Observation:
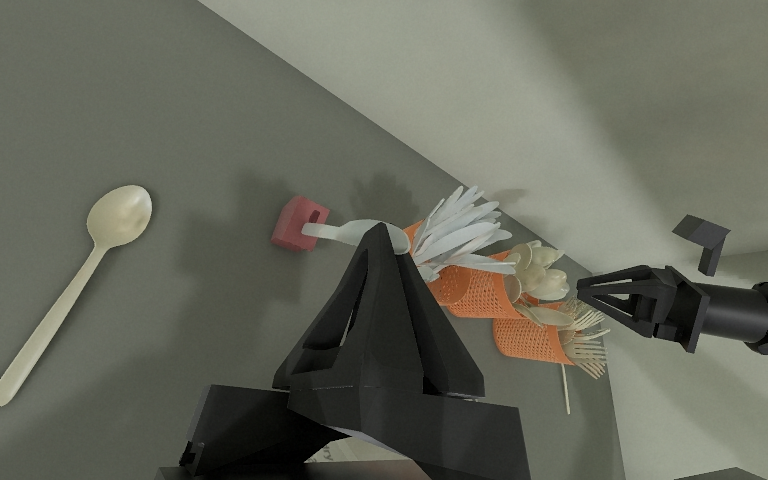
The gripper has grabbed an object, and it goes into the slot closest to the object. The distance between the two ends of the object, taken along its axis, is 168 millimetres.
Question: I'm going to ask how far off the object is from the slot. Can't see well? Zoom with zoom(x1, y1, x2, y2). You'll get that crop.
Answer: zoom(250, 160, 350, 260)
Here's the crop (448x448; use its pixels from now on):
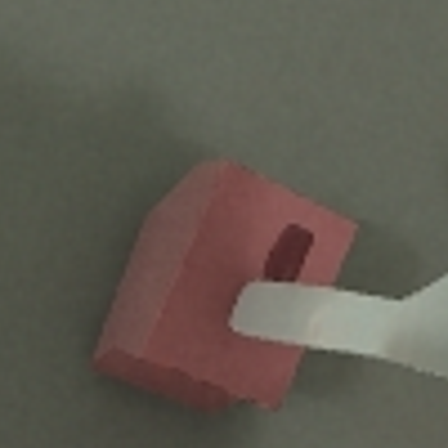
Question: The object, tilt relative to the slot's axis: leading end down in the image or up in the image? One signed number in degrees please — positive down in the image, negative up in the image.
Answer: 1
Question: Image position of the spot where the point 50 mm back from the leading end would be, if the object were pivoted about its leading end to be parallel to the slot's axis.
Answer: (316, 322)
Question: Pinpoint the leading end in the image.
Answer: (241, 306)
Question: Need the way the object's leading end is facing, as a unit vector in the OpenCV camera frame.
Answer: [-0.51, -0.08, 0.86]
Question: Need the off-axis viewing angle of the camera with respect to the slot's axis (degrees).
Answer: 16°
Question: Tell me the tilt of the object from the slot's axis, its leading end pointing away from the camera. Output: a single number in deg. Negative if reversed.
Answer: 0
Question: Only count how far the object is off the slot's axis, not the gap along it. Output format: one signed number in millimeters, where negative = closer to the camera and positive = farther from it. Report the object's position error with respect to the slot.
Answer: -8.5
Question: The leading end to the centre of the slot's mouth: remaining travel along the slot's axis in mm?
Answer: Can't tell exactly at this size: probably 0 to 18 mm. A closer look would settle it.
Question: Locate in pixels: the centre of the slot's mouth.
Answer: (285, 260)
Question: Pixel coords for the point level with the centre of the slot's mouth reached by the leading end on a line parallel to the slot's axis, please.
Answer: (238, 305)
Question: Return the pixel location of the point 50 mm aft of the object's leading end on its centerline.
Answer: (316, 317)
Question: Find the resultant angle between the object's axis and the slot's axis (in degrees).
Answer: 1°
